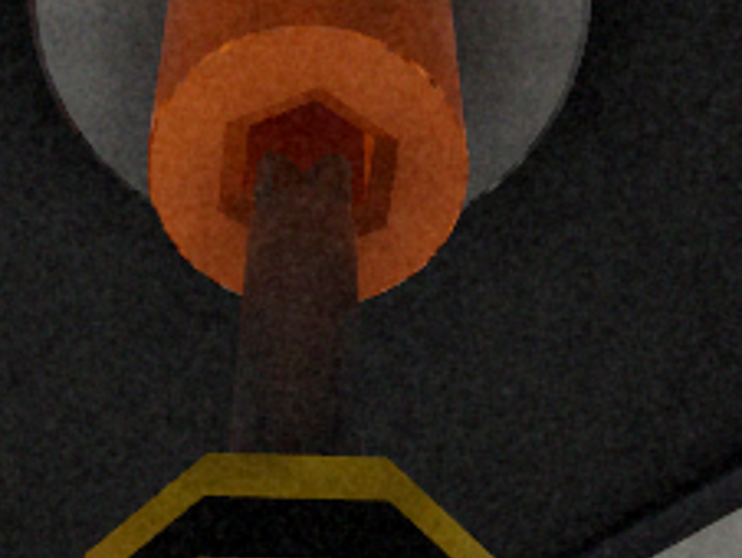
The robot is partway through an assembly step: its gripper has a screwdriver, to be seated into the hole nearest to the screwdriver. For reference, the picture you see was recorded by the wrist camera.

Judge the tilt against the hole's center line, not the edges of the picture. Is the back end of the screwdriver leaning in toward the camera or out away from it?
toward
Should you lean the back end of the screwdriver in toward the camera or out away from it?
away
